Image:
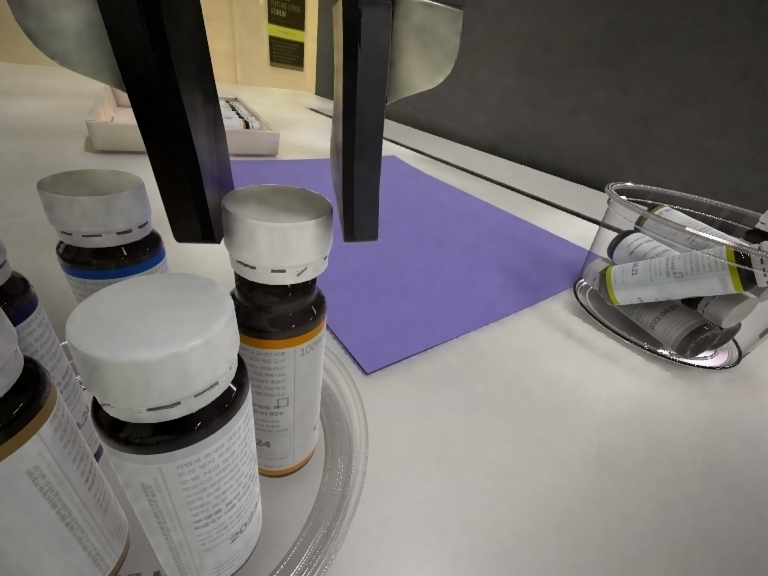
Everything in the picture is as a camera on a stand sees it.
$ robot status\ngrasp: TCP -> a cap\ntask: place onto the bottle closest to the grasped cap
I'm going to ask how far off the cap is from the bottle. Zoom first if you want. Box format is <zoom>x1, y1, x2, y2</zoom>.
<zoom>210, 170, 360, 320</zoom>
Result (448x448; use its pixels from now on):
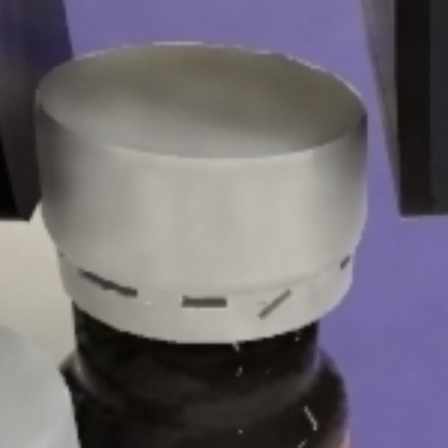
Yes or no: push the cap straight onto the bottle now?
No. Shift the cap 0.9 mm left and 2.0 mm away from the camera. Then guide it straight on.
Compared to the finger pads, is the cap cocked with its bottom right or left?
left
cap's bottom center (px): [211, 267]
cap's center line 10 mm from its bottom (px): [208, 140]
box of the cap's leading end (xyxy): [59, 204, 352, 345]
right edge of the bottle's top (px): [320, 296]
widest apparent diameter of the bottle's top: 247 px
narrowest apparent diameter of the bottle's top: 123 px
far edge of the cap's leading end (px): [209, 204]
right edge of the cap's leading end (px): [352, 267]
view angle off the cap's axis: 60.4°
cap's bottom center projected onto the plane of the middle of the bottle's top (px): [212, 310]
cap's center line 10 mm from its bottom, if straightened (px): [209, 140]
